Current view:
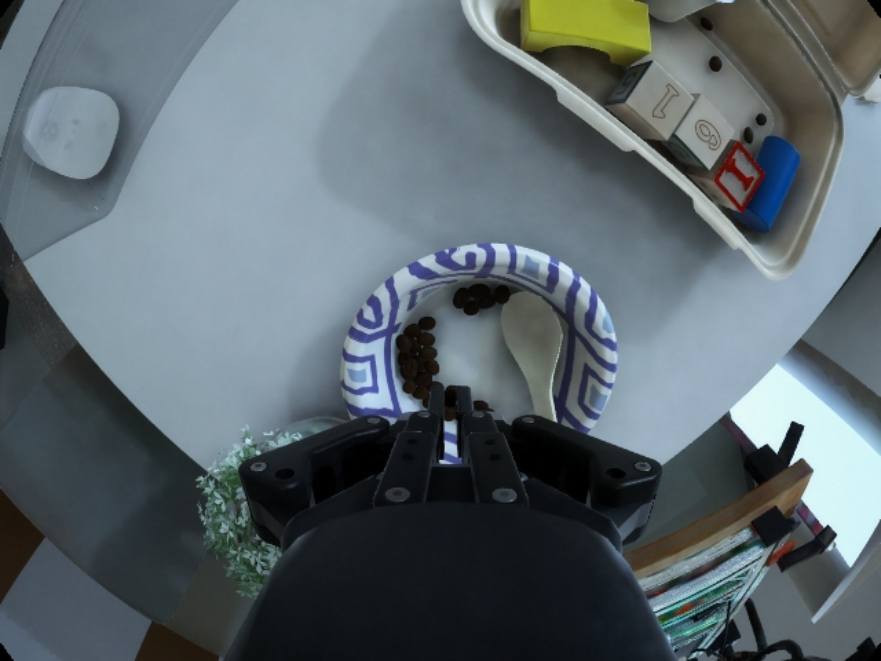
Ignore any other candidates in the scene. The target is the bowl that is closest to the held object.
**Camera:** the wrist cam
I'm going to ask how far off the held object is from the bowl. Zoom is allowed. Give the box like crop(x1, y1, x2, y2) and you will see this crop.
crop(210, 80, 710, 580)
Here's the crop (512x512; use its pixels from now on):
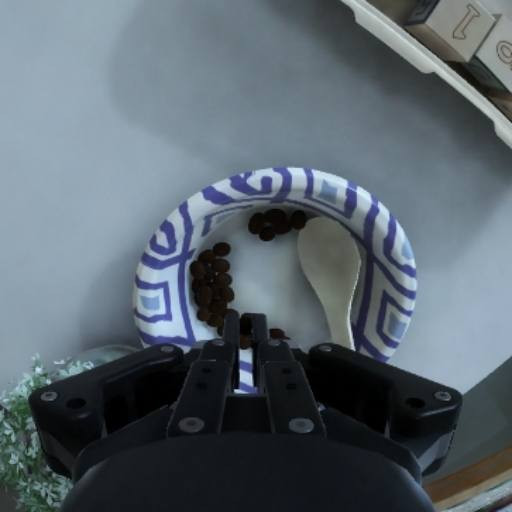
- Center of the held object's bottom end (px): [246, 324]
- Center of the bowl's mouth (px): [280, 318]
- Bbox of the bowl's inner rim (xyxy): [150, 190, 402, 408]
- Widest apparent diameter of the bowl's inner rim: 254 px
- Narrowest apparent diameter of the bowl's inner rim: 216 px
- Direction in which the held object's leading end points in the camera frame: [-0.05, -0.14, 0.99]
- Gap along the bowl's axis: 0.7 cm
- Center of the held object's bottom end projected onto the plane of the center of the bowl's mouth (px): [245, 316]
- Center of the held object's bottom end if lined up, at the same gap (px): [281, 325]
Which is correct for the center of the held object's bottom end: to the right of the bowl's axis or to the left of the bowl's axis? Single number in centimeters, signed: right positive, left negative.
-1.7
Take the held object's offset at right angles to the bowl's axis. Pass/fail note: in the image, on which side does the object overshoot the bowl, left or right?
Left
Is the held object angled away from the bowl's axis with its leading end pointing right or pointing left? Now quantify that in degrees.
Hard to tell from this view: somewhere between 16.0 degrees left and 14.0 degrees right. A closer look or another angle would help.
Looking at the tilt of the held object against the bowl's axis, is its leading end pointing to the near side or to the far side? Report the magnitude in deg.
Unclear from this view: somewhere between 11.0 degrees to the far side and 41.0 degrees to the far side. A closer look or another angle would help.
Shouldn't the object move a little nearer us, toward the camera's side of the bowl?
No
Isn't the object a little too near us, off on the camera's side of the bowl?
Yes
